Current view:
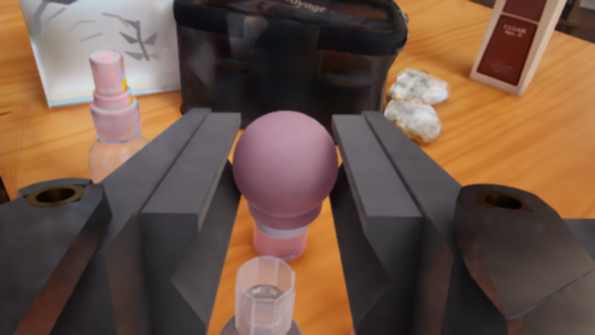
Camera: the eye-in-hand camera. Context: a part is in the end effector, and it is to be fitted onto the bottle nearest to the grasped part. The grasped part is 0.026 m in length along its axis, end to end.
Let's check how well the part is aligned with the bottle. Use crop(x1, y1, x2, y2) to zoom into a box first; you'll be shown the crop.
crop(80, 15, 400, 335)
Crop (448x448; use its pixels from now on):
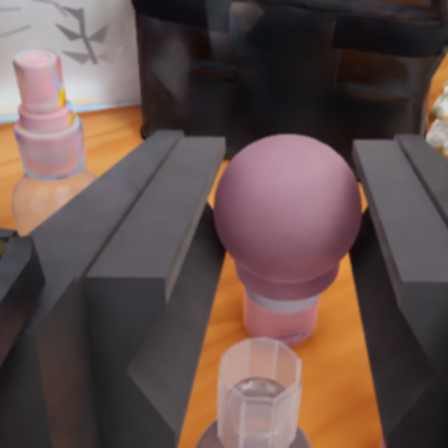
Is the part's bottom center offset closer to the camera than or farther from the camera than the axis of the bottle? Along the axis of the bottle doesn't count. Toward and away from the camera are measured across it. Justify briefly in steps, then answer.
Bottom at (287, 263), bottle at (261, 367)
Gap along the axis ≈ 28.8 mm
Pushed straight on, it lands at (277, 364)
Its miss has a component of 4.3 px farther from the camera
Scale that way ≈ 3.79 px/mm
Offset = 4.3 / 3.79 = 1.1 mm
Answer: farther
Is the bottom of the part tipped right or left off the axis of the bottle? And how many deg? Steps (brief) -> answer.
Bottom at (287, 263)
20 mm back along its center line: (288, 175)
If it were straight, that would be at (296, 173)
The difference has a component of 7.7 px left
At about 6.06 px/mm, that's 7.7 / 6.06 = 1.3 mm
Its top leans asin(1.3 / 20) = 4° that way, so its bottom points right
Answer: right, 4°
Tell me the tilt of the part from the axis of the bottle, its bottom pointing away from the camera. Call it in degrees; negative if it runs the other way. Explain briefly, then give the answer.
If it were straight, the part would be seen about 48° from end-on
It's seen about 46° from end-on
Its top leans 48 - 46 = 2° closer to the camera, so its bottom points farther from the camera
Answer: 2
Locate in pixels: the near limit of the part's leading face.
(284, 302)
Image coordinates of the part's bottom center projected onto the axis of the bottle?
(268, 266)
